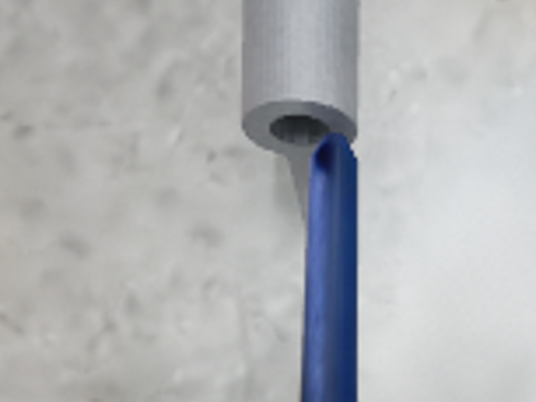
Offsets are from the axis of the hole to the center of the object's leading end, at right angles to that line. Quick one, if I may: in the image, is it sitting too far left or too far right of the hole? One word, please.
right

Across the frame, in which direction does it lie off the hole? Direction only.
right

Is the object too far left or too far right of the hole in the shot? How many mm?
Right, 7 mm
